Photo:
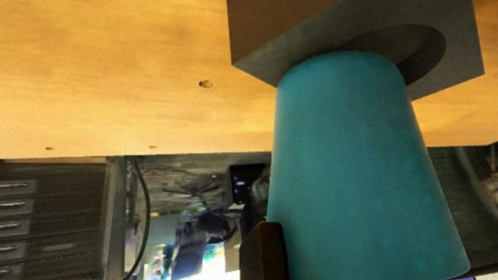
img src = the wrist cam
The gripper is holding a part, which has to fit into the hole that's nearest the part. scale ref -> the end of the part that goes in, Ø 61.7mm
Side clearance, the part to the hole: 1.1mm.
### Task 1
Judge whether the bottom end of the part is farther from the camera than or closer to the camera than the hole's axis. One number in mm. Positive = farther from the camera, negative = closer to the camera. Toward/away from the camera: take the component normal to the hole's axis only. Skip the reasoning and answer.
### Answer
-6.5

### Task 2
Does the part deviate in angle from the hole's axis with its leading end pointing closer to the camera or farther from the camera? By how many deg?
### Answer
closer, 1 degree

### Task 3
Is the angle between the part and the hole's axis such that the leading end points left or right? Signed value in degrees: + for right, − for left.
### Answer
5

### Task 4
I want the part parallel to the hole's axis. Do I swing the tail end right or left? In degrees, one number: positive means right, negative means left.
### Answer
5

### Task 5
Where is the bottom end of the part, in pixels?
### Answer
[336, 80]

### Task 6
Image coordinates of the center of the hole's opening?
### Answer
[378, 69]

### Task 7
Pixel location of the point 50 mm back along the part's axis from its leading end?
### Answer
[349, 183]

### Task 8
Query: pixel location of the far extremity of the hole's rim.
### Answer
[381, 95]

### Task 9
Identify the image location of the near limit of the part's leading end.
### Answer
[324, 51]

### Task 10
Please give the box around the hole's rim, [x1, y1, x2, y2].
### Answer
[314, 24, 445, 99]

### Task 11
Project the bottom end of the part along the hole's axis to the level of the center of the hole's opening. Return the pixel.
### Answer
[335, 75]

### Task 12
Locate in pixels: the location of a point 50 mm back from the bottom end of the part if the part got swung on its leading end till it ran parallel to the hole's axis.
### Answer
[359, 181]
